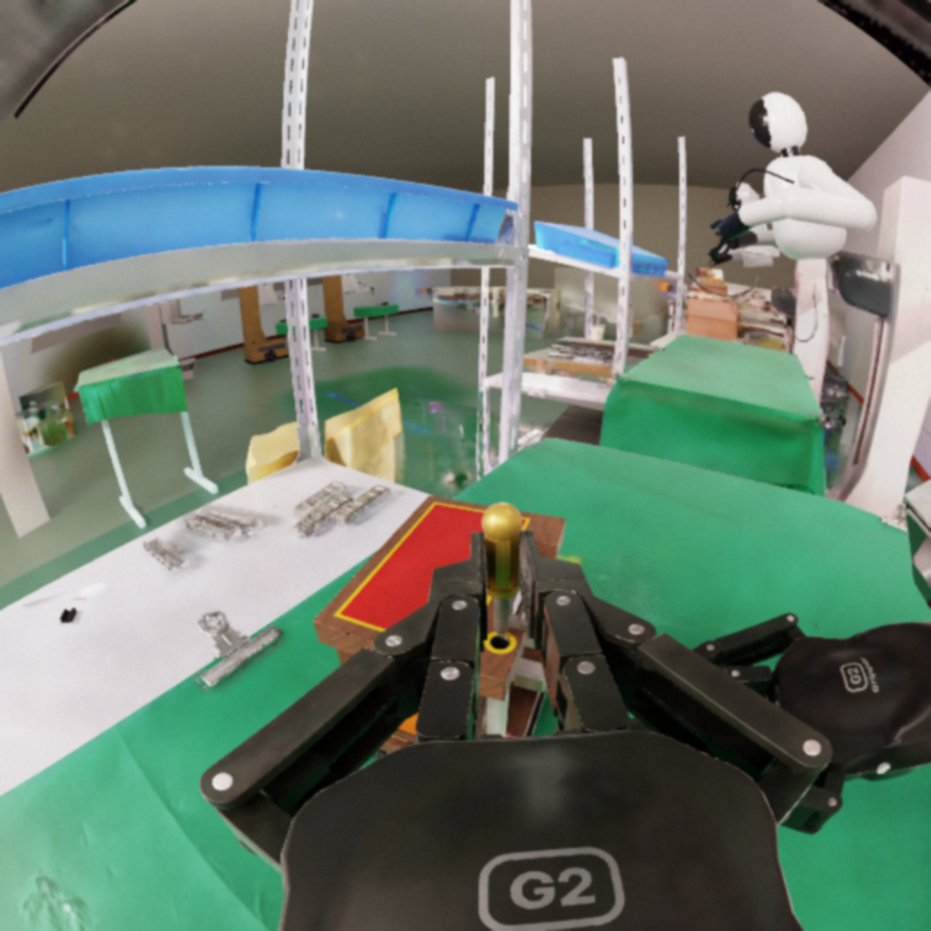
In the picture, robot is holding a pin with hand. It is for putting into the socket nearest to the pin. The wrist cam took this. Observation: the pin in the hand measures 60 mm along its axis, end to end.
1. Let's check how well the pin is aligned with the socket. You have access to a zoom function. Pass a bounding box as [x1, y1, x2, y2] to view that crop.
[410, 560, 560, 710]
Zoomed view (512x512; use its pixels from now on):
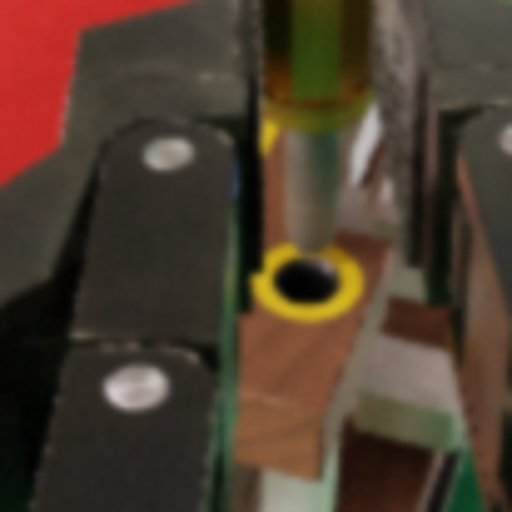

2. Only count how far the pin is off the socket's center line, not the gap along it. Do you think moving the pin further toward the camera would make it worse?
No

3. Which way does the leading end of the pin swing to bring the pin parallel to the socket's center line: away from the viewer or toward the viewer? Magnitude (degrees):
away, 0.6°

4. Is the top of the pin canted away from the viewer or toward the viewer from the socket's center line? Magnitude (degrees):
away, 0.6°

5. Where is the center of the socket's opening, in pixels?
(307, 280)

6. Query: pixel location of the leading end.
(311, 245)

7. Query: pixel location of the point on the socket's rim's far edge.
(308, 258)

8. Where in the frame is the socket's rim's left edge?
(276, 279)

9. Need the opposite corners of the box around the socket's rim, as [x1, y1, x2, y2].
[277, 258, 337, 302]

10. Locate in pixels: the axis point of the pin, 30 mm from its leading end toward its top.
(313, 51)

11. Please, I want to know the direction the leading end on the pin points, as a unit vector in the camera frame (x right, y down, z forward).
[0.04, 0.91, 0.41]

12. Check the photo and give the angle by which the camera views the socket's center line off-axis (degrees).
43.0°

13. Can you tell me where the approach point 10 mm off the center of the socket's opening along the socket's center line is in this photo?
(309, 222)

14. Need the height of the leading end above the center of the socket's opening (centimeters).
0.19 cm

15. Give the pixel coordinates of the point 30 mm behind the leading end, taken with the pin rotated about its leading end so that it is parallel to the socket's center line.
(318, 53)

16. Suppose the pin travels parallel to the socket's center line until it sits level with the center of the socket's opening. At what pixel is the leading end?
(310, 255)

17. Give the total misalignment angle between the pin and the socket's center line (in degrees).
1.3°
